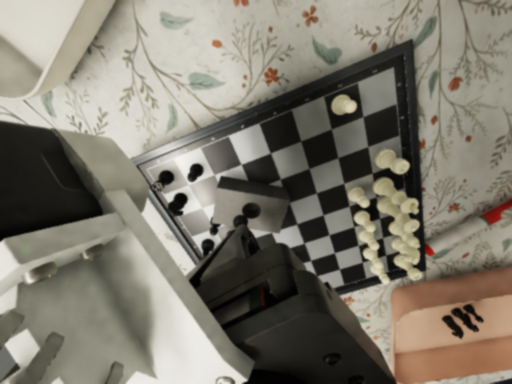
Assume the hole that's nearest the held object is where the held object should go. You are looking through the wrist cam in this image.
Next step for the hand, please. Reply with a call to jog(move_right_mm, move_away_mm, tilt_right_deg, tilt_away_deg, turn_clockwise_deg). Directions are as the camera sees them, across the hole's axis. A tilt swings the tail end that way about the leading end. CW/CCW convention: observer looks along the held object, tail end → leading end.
jog(8.9, -2.4, 0, 1, 0)
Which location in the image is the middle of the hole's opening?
[251, 210]
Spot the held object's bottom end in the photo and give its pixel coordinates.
[240, 220]
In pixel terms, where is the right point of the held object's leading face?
[248, 221]
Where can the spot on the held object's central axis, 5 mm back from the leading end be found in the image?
[240, 224]
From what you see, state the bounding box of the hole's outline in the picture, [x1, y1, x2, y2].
[242, 202, 260, 218]
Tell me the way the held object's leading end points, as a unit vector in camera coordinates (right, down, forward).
[-0.02, -0.43, 0.90]
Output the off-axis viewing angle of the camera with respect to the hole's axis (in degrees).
31°
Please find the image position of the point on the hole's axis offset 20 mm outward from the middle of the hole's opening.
[251, 224]
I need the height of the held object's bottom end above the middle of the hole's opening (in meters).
0.0123 m
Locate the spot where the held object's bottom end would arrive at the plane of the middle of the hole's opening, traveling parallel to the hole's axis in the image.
[241, 212]
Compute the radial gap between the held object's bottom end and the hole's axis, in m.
0.0093 m
